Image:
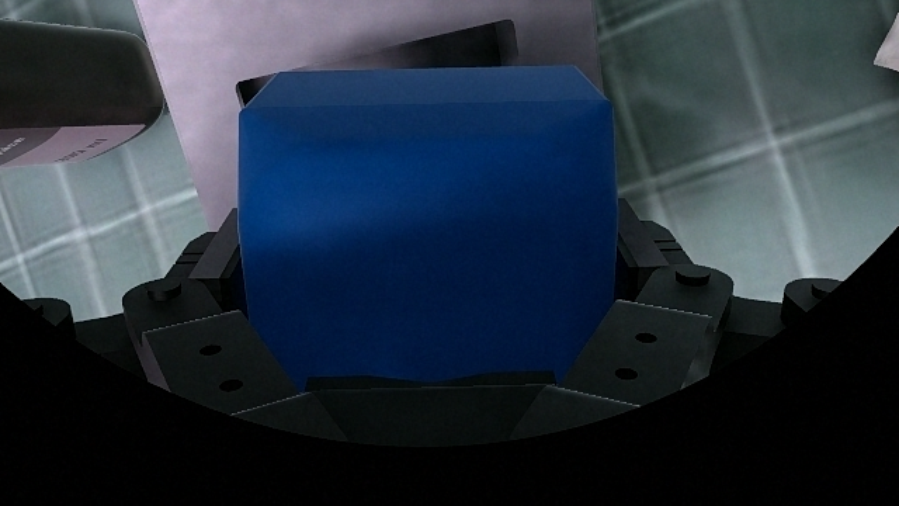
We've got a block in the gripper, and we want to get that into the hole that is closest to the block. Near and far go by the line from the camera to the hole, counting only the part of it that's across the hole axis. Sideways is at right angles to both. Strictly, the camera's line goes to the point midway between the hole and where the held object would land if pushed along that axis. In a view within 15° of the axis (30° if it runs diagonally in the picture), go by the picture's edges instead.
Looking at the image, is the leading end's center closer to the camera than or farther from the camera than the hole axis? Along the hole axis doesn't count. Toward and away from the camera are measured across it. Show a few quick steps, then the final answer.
Leading end at x=430, y=213, hole at x=405, y=182
Gap along the axis ≈ 30.8 mm
Pushed straight in, it lands at x=404, y=171
Its miss has a component of 10.1 px closer to the camera
Scale that way ≈ 3.69 px/mm
Offset = 10.1 / 3.69 = 2.7 mm
Final answer: closer
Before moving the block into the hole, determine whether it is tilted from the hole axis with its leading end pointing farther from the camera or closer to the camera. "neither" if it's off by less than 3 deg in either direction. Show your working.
Leading end at x=430, y=213
50 mm back along its center line: x=431, y=312
If it were straight, that would be at x=494, y=315
The difference has a component of 31.8 px closer to the camera
At about 5.14 px/mm, that's 31.8 / 5.14 = 6.2 mm
Its back end leans asin(6.2 / 50) = 7° that way, so its leading end points farther from the camera
Final answer: farther
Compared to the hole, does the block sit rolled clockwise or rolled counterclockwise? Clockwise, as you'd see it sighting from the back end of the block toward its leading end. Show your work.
Across its leading end, its midline runs from x=287, y=216 to x=573, y=209
Matched to the hole, that would run from x=291, y=239 to x=572, y=186
So it's rolled about 10° clockwise
Final answer: clockwise
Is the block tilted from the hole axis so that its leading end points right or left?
right
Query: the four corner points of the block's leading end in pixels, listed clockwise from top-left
x=273, y=71, x=579, y=64, x=568, y=336, x=299, y=344
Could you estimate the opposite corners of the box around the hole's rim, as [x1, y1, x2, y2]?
[233, 17, 548, 332]
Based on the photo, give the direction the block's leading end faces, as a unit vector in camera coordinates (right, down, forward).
[-0.02, -0.37, 0.93]
